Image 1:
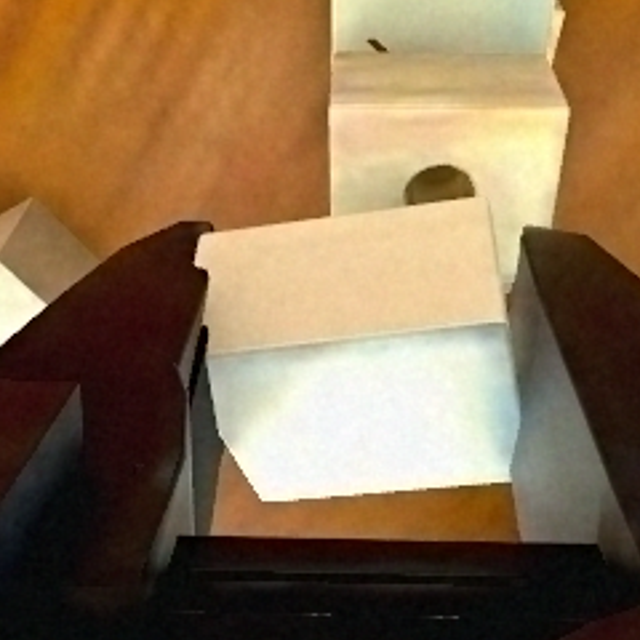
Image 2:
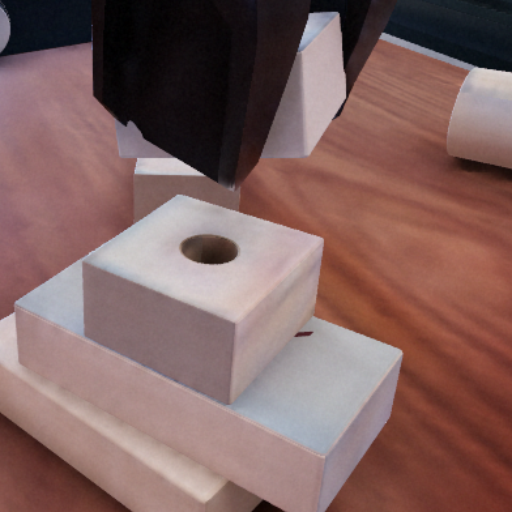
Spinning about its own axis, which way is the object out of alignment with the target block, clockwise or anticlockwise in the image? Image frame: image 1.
It's out anticlockwise.
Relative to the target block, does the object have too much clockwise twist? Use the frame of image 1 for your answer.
No.
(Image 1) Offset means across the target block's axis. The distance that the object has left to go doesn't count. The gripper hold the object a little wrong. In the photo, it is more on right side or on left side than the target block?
Left side
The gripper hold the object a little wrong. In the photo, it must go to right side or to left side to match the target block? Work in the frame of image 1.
Right side
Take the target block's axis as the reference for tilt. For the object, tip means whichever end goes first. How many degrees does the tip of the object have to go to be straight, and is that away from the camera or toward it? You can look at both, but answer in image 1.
9.9°, away from the camera
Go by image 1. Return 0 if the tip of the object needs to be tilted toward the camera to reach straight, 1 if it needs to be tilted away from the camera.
1
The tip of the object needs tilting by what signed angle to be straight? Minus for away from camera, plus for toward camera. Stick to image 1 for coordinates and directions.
-9.9°
